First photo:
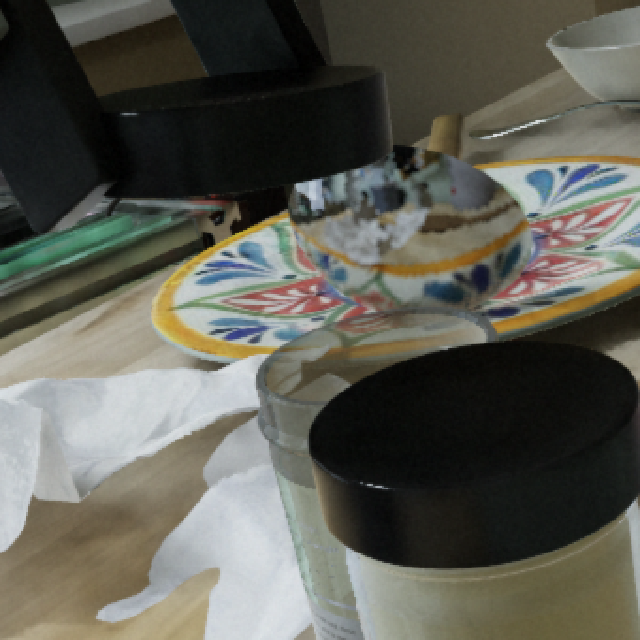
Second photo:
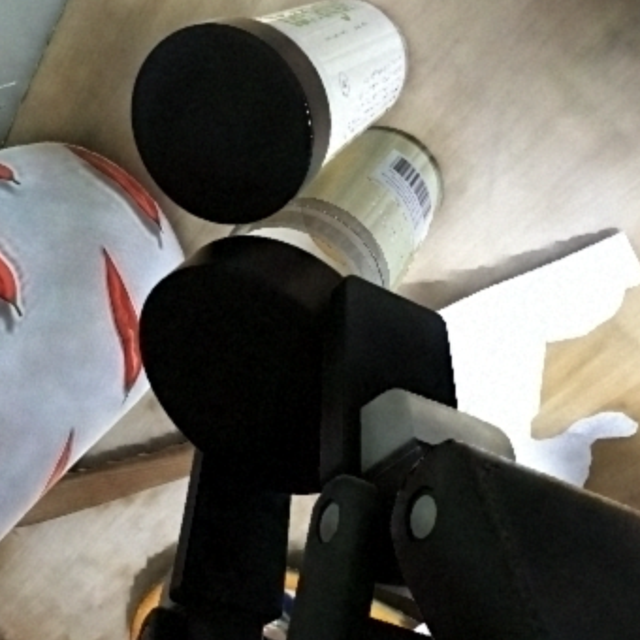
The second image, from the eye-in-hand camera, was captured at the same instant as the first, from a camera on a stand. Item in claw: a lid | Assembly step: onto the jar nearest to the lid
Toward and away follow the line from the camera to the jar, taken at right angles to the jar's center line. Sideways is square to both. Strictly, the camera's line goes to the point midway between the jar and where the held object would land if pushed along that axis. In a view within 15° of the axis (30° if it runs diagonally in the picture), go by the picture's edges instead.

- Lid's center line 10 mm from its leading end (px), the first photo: [229, 104]
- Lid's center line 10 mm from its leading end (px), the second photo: [251, 378]

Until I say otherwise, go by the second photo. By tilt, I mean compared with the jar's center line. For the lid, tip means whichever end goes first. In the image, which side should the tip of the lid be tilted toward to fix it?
Left

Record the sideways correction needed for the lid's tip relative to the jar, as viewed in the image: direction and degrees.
Left, 3°
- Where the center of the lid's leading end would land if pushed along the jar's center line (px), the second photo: [341, 264]
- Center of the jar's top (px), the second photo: [287, 301]

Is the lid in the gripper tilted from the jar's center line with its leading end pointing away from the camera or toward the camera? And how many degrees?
Toward, 6 deg

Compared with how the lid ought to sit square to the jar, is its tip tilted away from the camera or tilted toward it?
Toward it

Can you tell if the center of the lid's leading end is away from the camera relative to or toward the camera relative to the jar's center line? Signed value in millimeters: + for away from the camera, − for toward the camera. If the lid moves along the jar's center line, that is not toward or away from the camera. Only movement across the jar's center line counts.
-19.8

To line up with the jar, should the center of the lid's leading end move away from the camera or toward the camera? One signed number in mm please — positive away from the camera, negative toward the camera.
+19.8
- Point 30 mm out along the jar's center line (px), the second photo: [238, 359]
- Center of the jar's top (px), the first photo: [374, 351]
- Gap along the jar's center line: 42.4 mm
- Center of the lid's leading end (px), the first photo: [237, 166]
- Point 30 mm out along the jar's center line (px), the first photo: [342, 198]
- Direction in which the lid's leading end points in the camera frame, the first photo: [0.11, 0.92, 0.37]
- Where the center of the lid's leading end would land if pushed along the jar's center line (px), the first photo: [292, 394]
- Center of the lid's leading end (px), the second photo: [276, 350]
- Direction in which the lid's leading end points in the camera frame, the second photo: [0.51, -0.42, 0.75]

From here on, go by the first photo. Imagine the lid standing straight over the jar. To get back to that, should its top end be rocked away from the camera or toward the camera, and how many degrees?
Toward the camera, 3 degrees.
